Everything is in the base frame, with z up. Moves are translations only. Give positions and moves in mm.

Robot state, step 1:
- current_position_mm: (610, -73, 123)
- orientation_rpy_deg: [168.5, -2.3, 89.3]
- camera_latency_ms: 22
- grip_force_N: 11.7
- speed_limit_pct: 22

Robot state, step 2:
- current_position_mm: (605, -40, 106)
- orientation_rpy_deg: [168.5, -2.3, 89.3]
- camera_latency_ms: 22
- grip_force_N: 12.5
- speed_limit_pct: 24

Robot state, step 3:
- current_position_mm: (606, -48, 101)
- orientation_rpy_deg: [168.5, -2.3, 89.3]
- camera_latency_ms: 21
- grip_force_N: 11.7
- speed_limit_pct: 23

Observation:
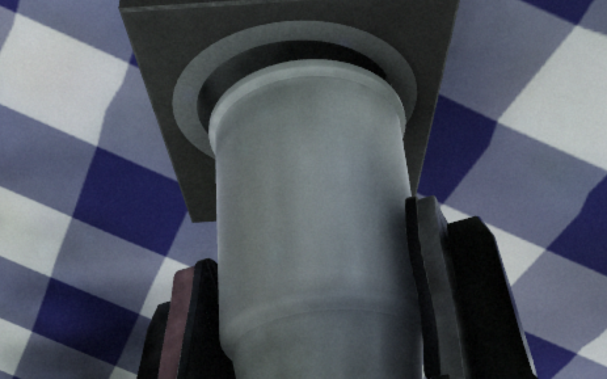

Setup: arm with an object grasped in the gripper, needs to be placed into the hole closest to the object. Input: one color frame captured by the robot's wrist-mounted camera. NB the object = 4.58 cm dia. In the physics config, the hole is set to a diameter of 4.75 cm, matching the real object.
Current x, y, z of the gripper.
(606, -48, 101)
